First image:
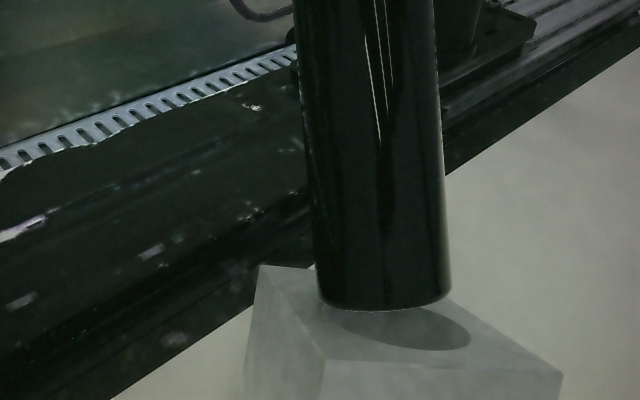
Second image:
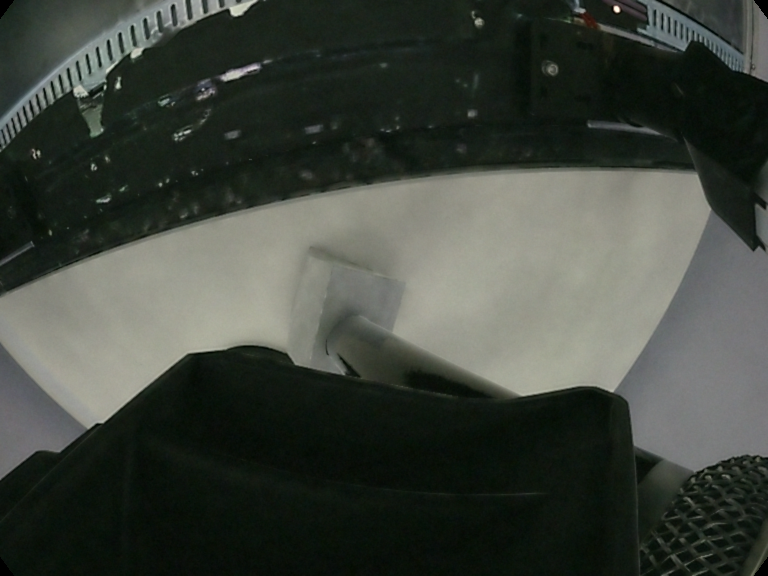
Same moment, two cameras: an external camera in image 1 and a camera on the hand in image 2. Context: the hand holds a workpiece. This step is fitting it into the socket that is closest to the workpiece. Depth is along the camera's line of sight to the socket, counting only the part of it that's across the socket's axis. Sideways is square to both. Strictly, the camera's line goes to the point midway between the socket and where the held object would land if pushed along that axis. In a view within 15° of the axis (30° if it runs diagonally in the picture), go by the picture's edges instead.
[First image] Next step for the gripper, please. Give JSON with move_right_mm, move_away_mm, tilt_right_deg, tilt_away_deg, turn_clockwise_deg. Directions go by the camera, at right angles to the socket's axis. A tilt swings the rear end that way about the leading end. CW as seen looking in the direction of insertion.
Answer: {"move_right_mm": 4.0, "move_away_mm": -0.6, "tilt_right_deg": 15, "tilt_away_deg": 0, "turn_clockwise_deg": 0}
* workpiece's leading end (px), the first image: (384, 295)
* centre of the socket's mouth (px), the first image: (395, 320)
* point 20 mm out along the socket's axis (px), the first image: (409, 247)
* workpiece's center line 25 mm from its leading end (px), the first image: (377, 202)
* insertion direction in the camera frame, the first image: [-0.17, 0.98, 0.11]
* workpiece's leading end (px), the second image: (352, 342)
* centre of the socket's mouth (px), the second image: (352, 342)
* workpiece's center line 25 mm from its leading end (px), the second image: (364, 351)
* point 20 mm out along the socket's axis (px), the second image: (366, 354)
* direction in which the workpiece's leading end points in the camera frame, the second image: [-0.35, -0.07, 0.93]
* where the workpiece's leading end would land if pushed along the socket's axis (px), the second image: (348, 339)
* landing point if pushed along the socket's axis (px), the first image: (380, 316)

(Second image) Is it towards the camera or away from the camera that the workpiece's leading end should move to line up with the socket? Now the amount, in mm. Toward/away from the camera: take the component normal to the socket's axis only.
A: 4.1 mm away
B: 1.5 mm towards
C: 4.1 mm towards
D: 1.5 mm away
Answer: A
